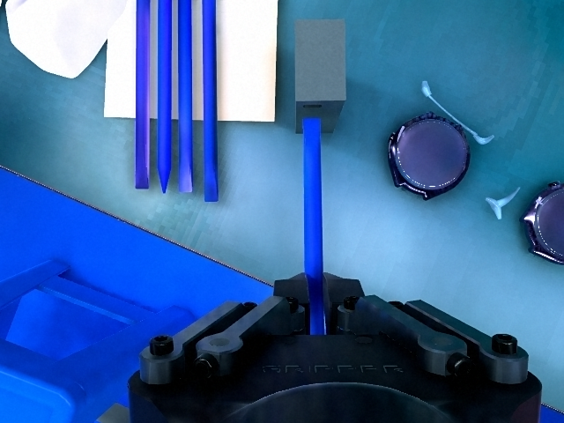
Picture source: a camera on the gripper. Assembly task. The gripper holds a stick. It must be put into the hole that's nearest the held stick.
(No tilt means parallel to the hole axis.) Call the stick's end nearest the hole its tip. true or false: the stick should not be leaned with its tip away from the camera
true

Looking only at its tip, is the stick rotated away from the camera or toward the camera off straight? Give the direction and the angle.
Away from the camera, 13°
